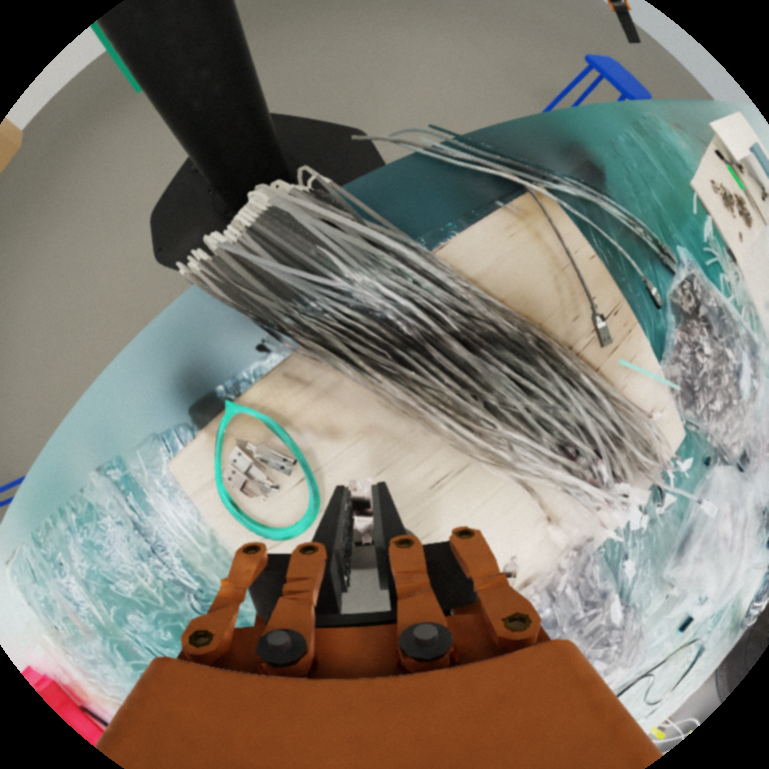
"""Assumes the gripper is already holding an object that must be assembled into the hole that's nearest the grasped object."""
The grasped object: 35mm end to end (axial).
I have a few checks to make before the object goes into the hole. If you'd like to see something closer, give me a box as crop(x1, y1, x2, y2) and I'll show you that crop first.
crop(300, 470, 410, 580)
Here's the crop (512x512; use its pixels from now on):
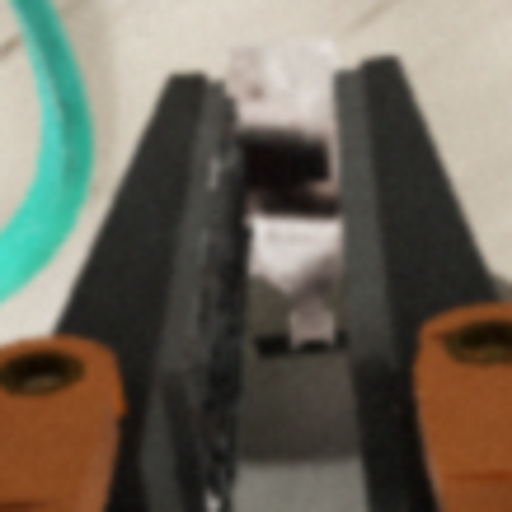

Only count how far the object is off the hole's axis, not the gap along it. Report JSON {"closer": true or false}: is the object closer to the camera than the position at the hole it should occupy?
{"closer": true}

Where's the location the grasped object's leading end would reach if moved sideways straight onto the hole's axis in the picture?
x=308, y=328

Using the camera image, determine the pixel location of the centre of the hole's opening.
x=310, y=343

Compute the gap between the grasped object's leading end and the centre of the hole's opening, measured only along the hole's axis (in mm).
1.9

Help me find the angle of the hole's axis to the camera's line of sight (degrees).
63

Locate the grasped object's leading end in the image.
x=314, y=343

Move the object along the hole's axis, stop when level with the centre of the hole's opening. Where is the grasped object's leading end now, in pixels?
x=315, y=357

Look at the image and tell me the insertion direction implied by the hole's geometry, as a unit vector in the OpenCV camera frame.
[0.09, 1.00, -0.03]

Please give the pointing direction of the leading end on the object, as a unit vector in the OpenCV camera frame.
[0.11, 0.96, -0.26]

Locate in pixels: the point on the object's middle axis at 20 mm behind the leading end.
x=294, y=174

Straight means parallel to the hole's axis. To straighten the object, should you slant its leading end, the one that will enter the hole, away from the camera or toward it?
away

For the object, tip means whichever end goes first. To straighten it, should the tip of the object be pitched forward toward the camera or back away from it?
The tip should be pitched back away from the camera.

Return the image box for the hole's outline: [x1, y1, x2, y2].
[251, 327, 368, 358]
